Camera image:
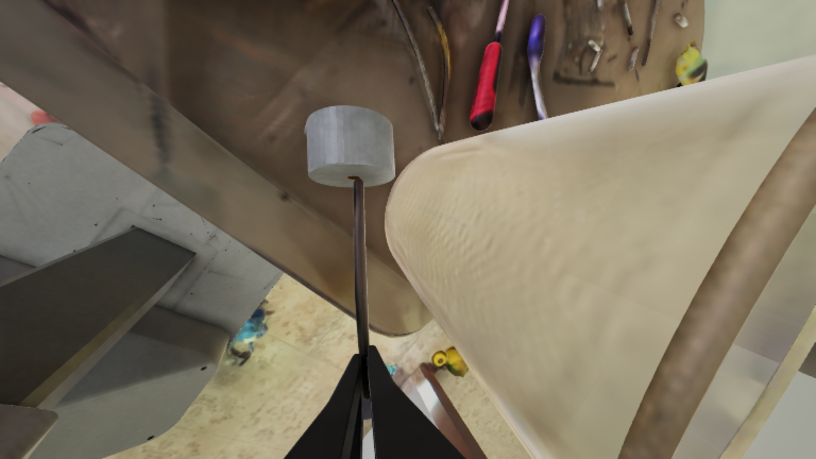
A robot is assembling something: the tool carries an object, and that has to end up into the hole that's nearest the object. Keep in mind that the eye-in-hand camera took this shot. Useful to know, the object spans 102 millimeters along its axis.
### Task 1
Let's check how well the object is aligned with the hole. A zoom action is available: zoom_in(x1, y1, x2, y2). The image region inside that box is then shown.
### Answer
zoom_in(300, 130, 410, 240)
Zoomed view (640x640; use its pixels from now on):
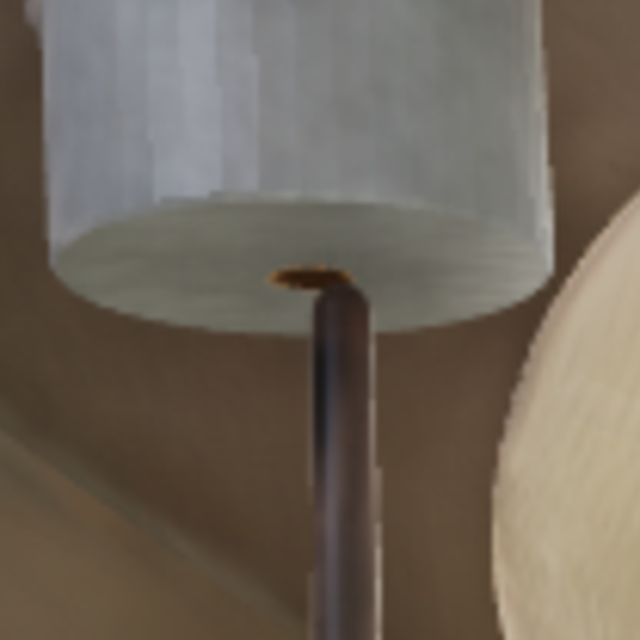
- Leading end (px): (340, 283)
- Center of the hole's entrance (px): (311, 278)
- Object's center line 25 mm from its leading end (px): (353, 580)
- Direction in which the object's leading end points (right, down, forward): [-0.06, -1.00, 0.08]
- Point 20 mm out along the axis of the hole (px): (321, 512)
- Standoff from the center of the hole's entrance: 1.0 mm
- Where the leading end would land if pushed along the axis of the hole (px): (340, 271)
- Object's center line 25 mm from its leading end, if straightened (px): (353, 580)
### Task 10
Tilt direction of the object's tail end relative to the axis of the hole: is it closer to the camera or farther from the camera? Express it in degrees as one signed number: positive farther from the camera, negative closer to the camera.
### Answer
-1
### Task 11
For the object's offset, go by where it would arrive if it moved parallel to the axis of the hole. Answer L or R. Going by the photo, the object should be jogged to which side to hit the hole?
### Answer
L
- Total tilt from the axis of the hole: 1 degree
